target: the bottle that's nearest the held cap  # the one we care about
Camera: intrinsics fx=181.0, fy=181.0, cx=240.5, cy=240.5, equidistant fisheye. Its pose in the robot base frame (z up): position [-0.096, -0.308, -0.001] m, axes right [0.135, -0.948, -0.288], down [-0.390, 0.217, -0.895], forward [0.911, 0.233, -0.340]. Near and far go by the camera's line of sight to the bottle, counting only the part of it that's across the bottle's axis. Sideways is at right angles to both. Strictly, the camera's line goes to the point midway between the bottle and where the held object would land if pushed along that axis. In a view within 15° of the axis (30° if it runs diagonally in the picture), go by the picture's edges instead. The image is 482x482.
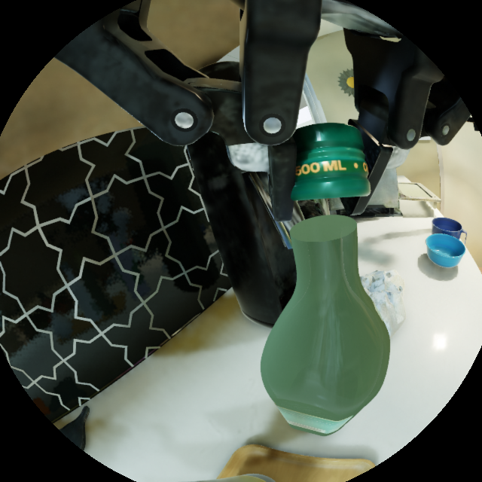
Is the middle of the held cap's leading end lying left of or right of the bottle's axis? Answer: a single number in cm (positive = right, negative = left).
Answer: 0.42
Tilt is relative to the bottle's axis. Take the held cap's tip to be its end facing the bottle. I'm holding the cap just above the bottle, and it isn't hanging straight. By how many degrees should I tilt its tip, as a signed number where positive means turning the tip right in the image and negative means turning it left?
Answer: 4°
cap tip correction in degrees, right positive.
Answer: 4
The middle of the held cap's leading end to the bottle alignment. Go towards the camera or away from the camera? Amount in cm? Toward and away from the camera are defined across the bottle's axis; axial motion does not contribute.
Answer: Towards, 0.49 cm
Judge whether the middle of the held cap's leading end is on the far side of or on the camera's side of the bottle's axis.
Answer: Far side
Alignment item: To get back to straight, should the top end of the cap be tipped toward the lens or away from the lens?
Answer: The top end should be tipped 12° toward the lens.
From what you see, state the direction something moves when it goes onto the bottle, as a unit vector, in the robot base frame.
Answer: [0.00, 0.00, -1.00]
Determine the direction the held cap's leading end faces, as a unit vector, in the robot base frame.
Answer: [-0.18, 0.13, -0.97]
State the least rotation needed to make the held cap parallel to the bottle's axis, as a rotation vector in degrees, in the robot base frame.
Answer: [-7, -11, 0]
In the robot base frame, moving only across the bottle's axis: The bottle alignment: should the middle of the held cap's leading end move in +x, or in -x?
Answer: -x
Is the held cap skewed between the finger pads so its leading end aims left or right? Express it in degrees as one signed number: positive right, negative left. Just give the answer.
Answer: 0
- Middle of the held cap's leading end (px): (329, 197)
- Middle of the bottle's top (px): (323, 226)
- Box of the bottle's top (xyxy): [289, 214, 357, 242]
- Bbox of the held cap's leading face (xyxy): [289, 195, 371, 201]
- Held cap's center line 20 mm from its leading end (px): (322, 145)
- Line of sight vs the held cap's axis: 89°
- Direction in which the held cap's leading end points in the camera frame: [0.14, 0.97, 0.19]
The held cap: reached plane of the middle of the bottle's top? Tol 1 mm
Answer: No
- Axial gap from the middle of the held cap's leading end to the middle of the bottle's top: 0.89 cm
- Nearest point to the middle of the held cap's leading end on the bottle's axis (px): (319, 202)
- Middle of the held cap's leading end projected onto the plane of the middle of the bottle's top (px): (333, 220)
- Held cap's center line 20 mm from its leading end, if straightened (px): (318, 143)
